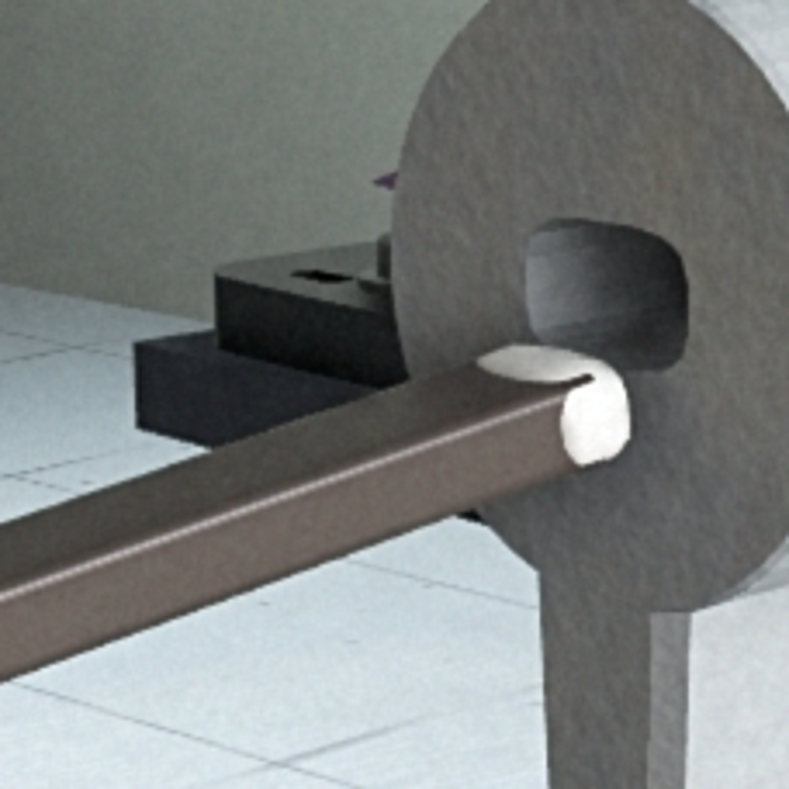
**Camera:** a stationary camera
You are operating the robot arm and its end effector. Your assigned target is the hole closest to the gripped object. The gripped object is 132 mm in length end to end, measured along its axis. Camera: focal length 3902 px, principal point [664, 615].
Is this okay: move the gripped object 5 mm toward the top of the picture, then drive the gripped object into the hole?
Not yet. Swing the gripped object's back end 7° toward the top of the picture and 9° toward the viewer, pivoting on its leading end. Then make that move, and slide it straight in.
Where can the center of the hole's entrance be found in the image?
[605, 294]
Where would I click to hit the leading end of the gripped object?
[583, 393]
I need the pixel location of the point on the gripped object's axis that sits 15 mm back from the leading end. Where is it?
[330, 484]
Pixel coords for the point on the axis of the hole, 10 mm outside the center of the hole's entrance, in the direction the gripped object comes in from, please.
[456, 323]
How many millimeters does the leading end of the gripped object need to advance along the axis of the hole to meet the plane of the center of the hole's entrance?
3 mm
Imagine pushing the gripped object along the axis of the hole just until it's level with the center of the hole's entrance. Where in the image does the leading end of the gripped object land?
[625, 384]
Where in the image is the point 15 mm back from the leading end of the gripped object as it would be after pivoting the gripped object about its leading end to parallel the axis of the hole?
[350, 443]
